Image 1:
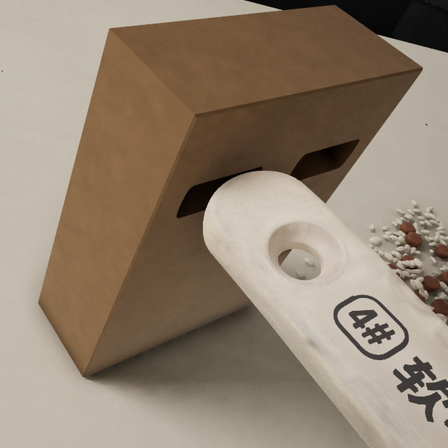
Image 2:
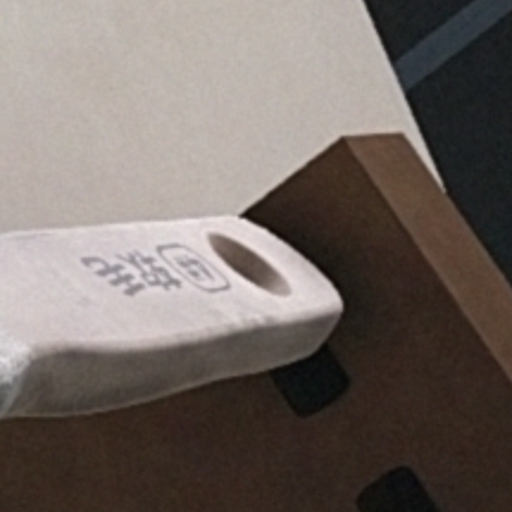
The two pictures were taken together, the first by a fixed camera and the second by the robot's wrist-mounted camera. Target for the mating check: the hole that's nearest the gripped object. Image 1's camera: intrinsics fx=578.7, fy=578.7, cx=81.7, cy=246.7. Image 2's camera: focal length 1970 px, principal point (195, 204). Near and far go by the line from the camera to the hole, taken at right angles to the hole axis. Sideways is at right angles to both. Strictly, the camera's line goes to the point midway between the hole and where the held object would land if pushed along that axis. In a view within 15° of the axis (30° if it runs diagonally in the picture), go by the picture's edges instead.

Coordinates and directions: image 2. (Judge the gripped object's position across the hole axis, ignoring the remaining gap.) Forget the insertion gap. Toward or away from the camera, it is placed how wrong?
Too much toward the camera

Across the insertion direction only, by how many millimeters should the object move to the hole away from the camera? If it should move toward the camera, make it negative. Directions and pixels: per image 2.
+5 mm

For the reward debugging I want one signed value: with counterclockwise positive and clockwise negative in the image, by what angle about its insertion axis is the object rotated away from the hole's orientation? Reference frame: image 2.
17°

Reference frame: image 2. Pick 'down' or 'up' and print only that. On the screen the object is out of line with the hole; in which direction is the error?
up

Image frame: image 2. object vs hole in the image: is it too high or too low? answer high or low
high

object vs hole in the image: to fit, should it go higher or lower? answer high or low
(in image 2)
low
